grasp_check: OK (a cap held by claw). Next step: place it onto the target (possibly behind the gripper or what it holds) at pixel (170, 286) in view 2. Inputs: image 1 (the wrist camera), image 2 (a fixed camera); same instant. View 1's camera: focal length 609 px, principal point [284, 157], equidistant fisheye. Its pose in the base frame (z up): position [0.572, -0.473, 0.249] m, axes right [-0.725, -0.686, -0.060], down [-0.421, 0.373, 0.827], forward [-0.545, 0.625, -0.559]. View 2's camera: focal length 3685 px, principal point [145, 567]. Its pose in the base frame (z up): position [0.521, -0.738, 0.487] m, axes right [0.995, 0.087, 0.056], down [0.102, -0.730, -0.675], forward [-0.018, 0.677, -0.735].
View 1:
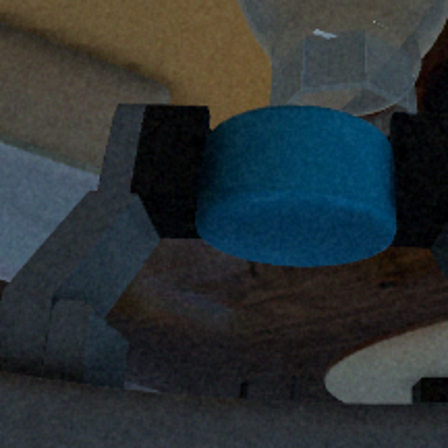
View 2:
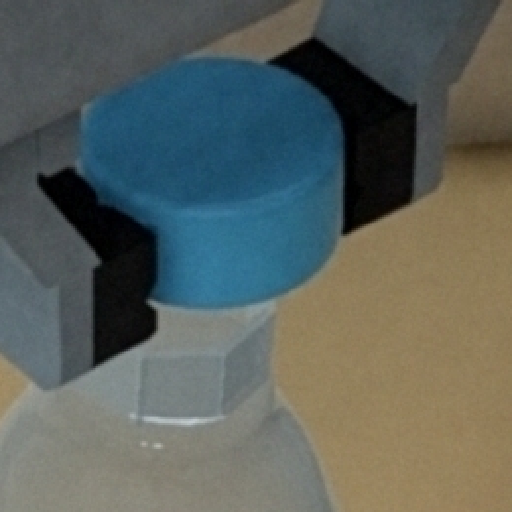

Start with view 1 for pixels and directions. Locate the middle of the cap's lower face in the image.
[298, 152]

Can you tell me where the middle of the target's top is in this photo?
[345, 132]

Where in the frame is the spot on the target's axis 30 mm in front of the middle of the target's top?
[343, 306]

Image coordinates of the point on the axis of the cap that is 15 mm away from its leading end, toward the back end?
[295, 239]

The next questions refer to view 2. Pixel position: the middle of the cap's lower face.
[211, 232]

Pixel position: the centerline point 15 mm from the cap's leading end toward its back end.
[209, 129]

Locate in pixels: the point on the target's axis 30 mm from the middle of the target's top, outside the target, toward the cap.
[186, 90]

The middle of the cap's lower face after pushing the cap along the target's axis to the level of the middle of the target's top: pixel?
[209, 252]

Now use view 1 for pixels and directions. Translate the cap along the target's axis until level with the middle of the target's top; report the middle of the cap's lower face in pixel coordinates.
[299, 136]

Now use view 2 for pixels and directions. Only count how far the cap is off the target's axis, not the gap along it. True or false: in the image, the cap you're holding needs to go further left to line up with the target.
True

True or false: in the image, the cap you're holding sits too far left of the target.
False

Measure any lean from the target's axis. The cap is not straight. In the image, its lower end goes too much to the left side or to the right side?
right

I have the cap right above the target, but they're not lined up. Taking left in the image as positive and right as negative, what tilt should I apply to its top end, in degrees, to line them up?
-4.8°

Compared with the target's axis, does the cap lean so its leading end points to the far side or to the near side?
near side

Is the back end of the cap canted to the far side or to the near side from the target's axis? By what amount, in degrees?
far side, 4.5°

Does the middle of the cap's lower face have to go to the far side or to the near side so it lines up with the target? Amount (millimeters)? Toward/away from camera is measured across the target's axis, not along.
near side, 6.4 mm

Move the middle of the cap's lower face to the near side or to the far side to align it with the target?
near side
